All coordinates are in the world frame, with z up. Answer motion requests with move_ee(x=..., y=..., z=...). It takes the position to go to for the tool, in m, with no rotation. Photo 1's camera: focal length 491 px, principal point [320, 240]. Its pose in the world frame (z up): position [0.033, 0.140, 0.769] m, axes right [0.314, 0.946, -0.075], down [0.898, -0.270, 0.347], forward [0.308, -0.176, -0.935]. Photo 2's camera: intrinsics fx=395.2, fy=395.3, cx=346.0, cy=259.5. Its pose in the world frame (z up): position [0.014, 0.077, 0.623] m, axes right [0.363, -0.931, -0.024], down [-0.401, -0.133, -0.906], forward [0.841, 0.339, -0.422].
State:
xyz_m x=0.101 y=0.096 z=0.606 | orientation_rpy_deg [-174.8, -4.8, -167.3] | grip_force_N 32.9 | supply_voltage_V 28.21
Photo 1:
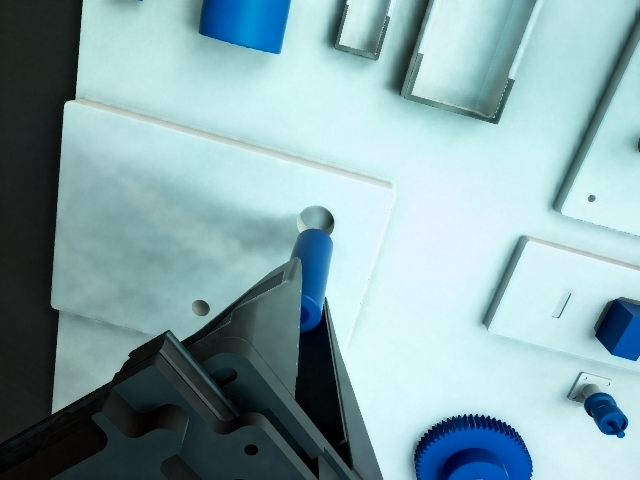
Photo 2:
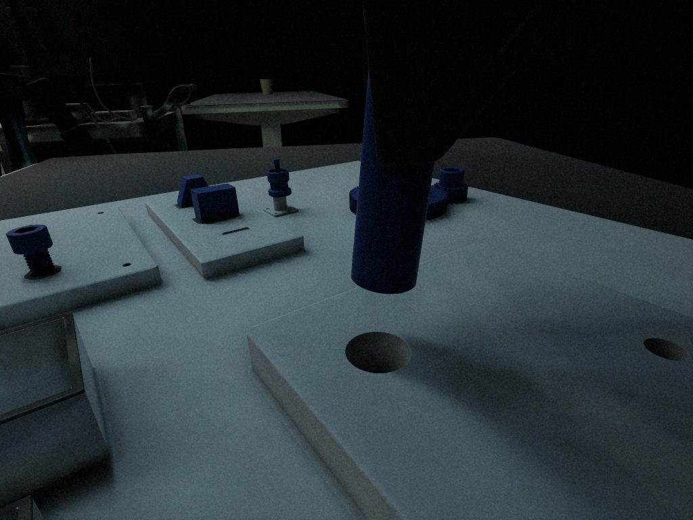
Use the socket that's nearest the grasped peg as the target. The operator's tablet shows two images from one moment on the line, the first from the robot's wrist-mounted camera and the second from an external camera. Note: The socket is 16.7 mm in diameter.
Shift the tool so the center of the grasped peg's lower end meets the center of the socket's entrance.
move_ee(x=0.098, y=0.096, z=0.587)
